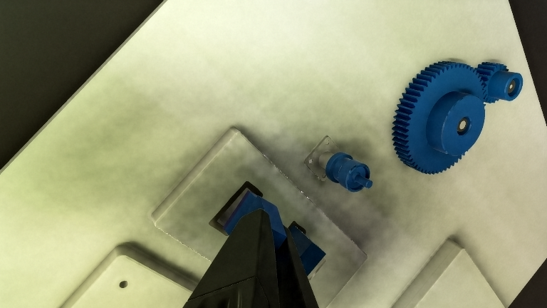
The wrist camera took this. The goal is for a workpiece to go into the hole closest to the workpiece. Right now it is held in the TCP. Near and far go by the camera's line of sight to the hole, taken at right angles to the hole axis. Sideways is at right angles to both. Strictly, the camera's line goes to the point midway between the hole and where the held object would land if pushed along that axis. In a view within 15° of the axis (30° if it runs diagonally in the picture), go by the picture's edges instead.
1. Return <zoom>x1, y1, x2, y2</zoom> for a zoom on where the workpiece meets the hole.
<zoom>180, 150, 280, 250</zoom>
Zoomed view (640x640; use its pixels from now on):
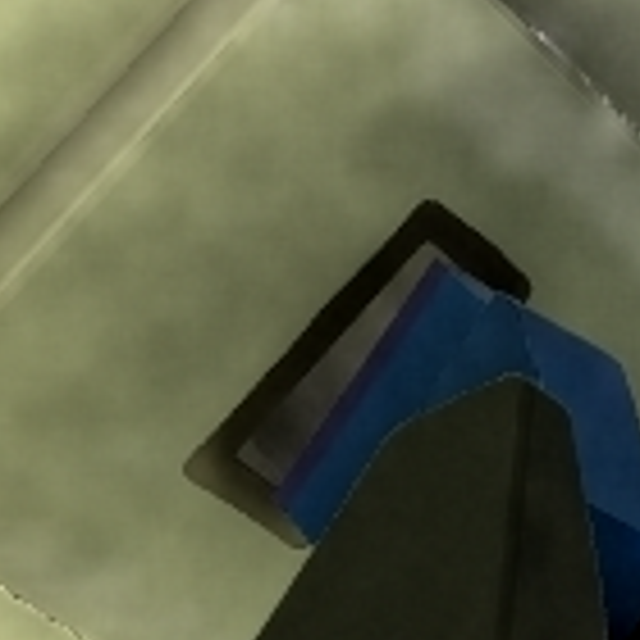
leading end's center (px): [391, 396]
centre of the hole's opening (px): [365, 375]
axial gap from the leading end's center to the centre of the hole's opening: 7 mm
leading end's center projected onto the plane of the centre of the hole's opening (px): [348, 348]
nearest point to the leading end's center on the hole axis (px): [408, 423]
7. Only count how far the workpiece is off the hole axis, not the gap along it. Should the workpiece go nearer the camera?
No
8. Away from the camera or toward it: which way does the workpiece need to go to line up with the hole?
away
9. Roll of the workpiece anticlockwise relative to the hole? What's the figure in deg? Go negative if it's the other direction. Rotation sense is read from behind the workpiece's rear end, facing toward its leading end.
8.7
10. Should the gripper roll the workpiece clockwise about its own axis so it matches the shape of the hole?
yes
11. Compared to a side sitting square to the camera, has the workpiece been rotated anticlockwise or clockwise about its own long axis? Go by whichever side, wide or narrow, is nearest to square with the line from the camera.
anticlockwise
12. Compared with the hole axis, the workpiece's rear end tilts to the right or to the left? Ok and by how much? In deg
0.9 degrees right
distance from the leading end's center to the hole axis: 3 mm
